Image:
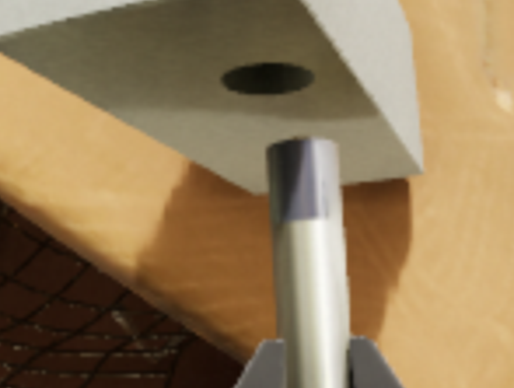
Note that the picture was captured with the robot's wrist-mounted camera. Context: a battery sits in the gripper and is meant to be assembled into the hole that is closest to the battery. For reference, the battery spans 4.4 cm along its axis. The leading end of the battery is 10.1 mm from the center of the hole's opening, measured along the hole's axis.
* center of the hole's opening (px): (267, 79)
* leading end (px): (300, 138)
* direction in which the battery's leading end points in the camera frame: [-0.06, -0.98, 0.20]
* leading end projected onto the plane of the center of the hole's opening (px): (297, 73)
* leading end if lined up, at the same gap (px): (270, 143)
